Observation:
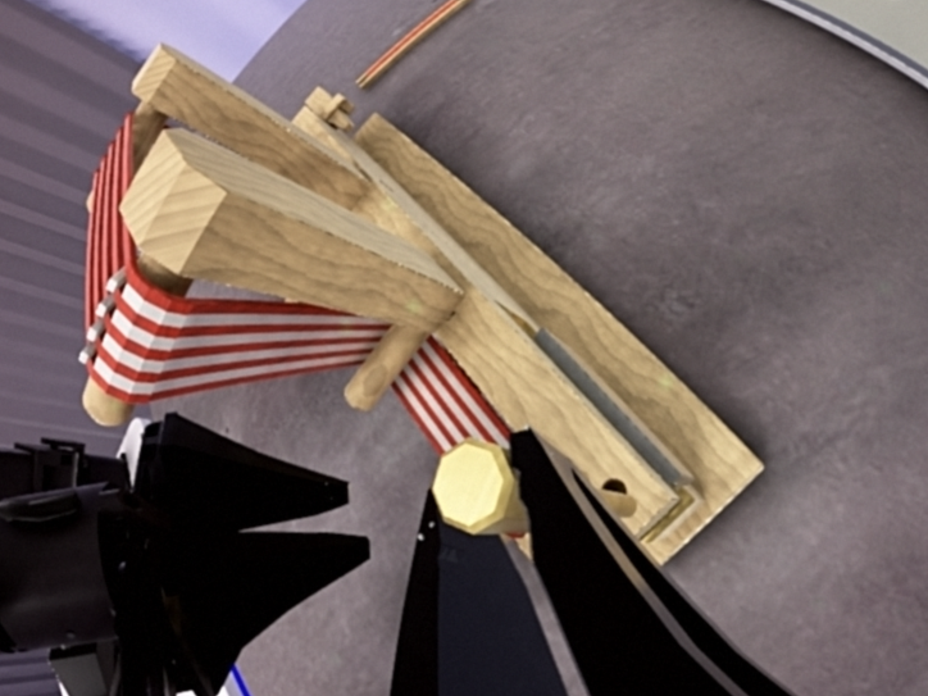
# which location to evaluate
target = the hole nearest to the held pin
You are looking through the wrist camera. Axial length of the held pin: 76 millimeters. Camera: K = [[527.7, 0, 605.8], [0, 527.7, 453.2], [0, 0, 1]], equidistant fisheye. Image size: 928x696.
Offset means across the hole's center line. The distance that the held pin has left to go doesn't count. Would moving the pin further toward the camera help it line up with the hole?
No
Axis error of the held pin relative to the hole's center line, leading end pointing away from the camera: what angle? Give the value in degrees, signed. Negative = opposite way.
+1
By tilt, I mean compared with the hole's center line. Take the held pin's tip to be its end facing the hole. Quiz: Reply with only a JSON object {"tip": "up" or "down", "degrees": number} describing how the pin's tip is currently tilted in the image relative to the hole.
{"tip": "down", "degrees": 2}
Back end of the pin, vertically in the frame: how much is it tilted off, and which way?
2°, up
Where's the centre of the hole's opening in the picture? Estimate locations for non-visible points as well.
x=613, y=491
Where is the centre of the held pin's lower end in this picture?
x=626, y=506
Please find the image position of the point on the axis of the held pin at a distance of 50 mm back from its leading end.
x=549, y=496
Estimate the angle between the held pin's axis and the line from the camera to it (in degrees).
15°
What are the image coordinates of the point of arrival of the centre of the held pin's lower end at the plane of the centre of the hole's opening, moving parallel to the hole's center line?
x=638, y=506
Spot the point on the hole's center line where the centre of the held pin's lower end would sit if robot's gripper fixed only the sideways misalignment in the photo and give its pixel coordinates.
x=601, y=490
